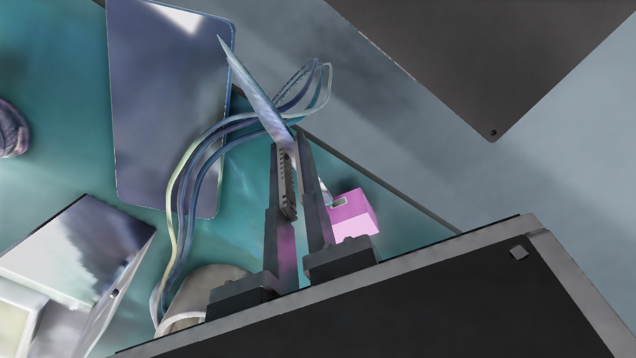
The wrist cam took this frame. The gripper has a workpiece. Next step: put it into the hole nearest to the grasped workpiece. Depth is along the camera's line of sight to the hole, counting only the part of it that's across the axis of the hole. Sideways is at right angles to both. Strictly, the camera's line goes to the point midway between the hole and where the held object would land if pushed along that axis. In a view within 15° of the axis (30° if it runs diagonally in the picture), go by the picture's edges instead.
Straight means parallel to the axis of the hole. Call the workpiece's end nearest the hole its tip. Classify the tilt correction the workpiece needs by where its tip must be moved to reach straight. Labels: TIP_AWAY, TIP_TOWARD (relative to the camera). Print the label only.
TIP_AWAY
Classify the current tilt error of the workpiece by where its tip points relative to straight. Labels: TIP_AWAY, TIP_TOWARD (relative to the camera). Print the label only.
TIP_TOWARD
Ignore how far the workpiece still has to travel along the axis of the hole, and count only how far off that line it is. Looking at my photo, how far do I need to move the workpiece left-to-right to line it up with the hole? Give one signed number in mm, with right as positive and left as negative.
+6.2 mm
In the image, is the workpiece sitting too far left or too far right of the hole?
Left
